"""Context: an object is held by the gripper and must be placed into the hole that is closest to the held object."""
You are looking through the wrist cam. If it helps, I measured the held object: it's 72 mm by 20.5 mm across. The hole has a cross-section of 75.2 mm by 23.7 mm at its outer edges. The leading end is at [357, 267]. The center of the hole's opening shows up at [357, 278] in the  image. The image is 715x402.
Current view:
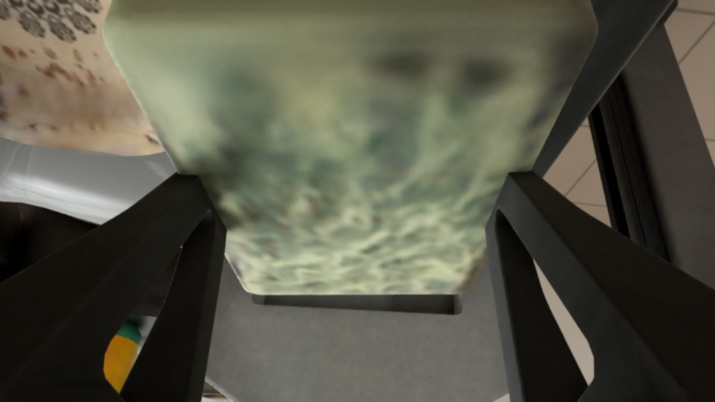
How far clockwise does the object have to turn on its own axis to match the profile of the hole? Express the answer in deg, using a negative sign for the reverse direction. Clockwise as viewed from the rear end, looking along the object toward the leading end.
3
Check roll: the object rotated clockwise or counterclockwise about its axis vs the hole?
counterclockwise
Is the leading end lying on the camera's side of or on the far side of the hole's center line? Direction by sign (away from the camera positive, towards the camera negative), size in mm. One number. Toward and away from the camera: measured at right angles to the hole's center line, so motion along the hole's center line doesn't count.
-3.7
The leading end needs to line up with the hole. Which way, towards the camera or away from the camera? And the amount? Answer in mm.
away, 3.7 mm
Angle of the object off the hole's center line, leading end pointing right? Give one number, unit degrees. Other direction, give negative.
-1
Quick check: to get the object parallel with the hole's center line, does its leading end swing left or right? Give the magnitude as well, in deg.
right, 1°
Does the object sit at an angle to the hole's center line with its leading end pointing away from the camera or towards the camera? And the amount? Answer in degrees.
away, 1°
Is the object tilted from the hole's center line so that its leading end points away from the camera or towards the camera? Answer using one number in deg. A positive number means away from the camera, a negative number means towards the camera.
1
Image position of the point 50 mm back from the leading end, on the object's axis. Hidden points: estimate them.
[355, 188]
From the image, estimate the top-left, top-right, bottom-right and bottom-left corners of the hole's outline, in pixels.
[260, 244], [460, 253], [462, 315], [250, 304]
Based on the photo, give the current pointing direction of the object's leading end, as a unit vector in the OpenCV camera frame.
[0.01, 0.50, 0.87]
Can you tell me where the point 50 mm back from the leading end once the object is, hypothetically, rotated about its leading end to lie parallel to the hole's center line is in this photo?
[352, 186]
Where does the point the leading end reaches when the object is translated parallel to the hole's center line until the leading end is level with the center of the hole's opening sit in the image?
[358, 287]
